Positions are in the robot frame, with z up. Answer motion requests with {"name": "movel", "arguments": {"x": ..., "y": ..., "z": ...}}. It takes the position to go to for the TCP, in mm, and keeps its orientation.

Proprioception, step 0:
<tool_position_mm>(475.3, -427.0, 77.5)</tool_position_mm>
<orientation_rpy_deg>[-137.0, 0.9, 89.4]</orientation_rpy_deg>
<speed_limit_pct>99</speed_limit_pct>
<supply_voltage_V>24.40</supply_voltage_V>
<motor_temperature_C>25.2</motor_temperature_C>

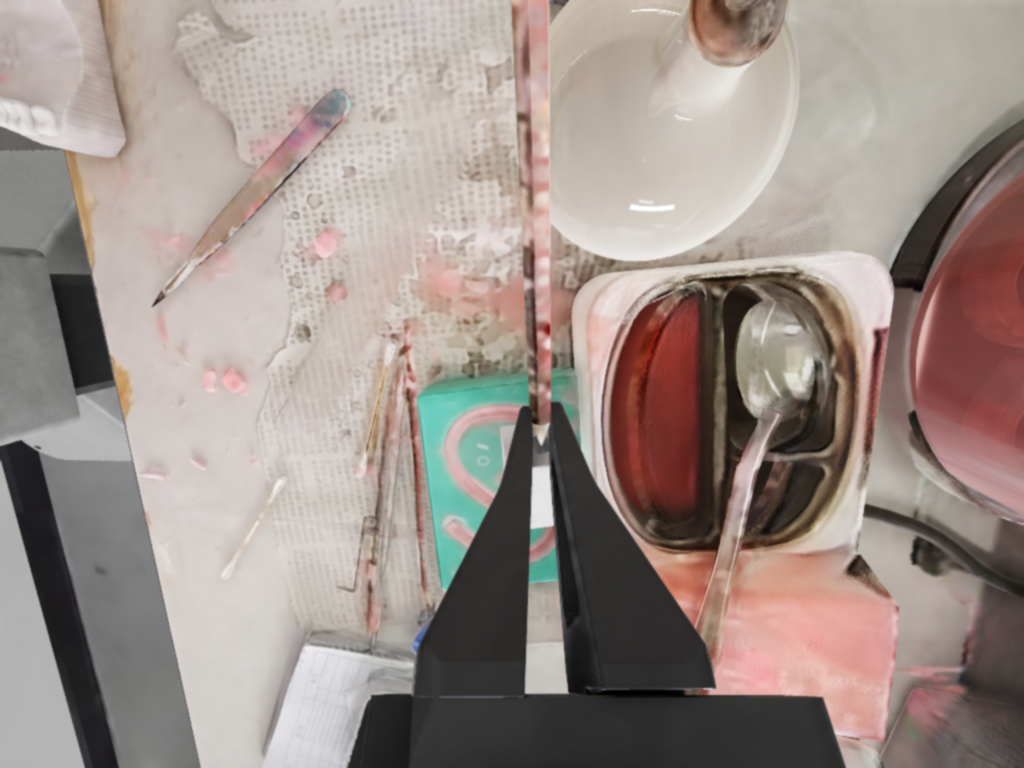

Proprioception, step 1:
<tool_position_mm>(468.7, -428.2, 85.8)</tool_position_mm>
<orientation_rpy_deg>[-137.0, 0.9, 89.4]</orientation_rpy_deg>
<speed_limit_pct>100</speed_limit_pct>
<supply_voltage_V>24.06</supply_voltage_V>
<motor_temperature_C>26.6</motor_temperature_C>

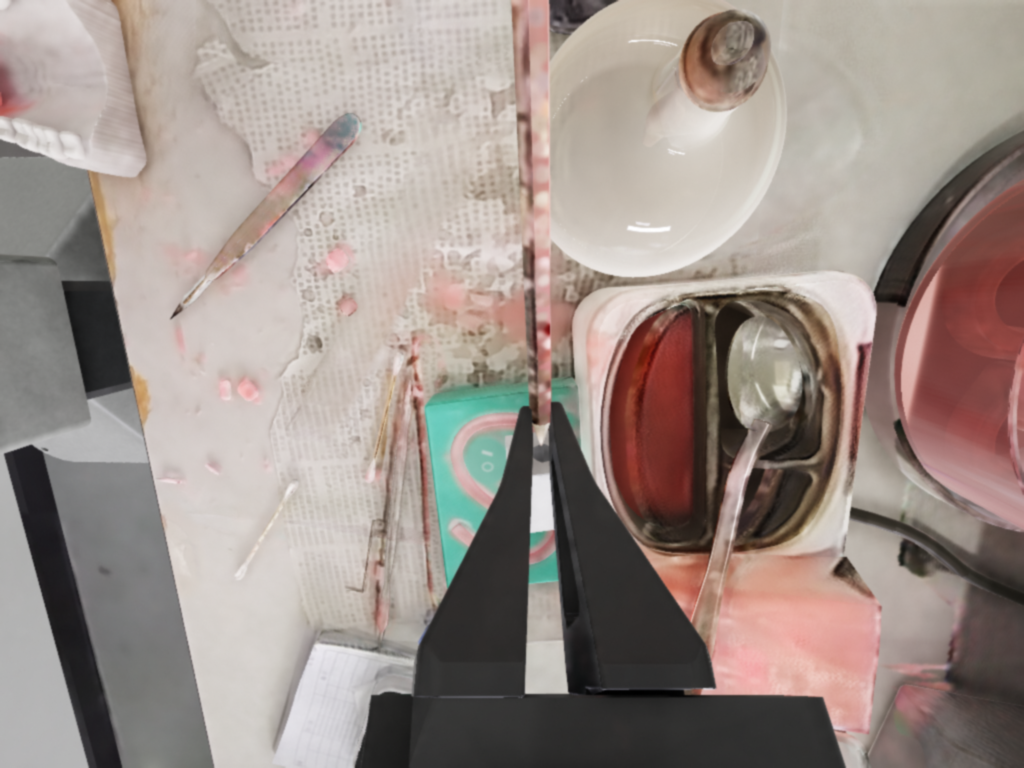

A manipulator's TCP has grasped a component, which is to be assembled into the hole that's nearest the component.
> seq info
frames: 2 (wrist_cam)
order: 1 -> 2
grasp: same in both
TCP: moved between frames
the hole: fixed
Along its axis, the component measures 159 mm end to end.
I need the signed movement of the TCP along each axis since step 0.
(-6.6, -1.2, 8.3)
